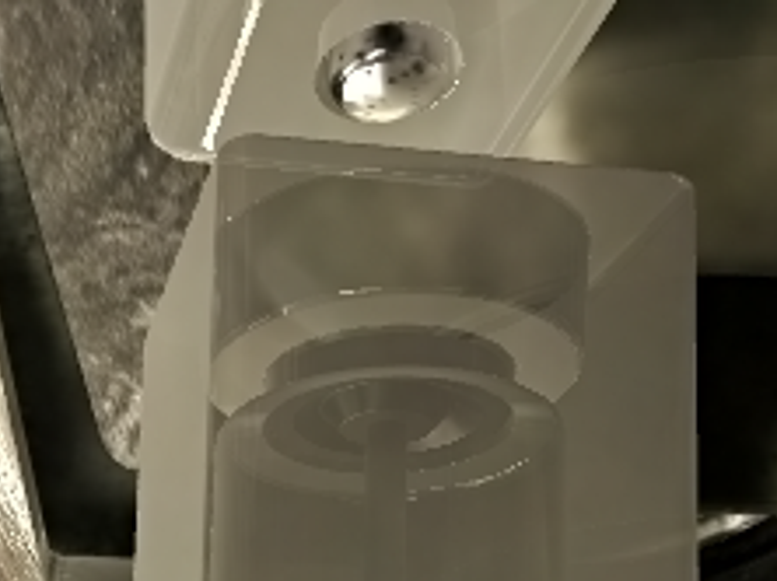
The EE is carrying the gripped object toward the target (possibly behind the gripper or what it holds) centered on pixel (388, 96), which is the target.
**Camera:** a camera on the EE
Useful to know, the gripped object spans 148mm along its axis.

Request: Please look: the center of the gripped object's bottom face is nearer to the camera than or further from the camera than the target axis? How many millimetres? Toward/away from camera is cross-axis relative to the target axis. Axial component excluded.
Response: 1 mm nearer
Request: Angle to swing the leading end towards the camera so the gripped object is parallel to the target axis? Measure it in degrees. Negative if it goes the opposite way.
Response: -5
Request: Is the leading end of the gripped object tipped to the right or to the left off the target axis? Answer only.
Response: Right
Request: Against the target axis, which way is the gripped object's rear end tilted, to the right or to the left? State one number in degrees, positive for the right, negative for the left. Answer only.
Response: -3
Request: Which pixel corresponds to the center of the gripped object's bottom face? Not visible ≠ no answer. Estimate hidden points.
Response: [389, 268]
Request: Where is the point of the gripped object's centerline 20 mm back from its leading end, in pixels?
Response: [386, 443]
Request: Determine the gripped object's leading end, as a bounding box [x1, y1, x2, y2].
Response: [140, 125, 707, 376]
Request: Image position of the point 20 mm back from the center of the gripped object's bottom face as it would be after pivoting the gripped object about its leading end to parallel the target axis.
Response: [396, 435]
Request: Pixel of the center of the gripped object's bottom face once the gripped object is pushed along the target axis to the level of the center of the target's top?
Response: [383, 93]
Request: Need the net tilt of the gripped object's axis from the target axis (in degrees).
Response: 6
